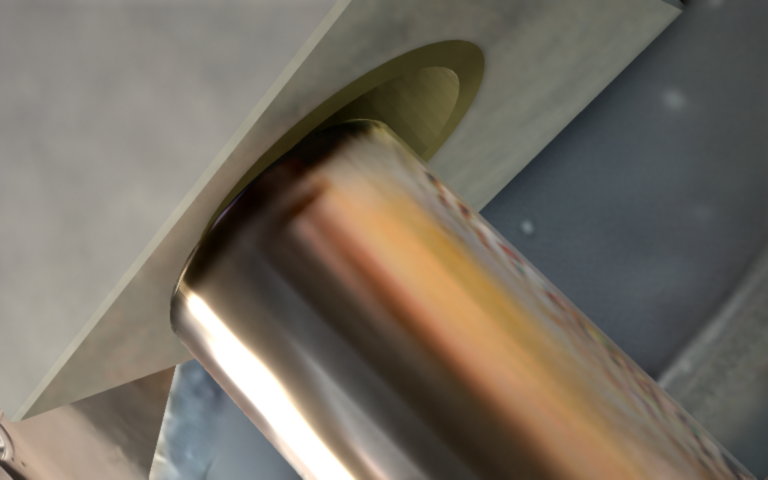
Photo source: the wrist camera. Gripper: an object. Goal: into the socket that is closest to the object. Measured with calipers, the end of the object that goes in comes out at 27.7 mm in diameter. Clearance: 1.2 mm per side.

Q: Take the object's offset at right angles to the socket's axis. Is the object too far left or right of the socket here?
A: left

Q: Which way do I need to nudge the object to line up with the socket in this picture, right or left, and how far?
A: Right, 8.2 mm

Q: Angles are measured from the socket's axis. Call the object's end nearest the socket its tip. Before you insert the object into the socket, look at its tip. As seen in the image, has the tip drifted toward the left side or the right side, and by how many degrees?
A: The left side, 7 degrees

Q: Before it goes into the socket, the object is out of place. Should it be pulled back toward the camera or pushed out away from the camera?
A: Pushed out
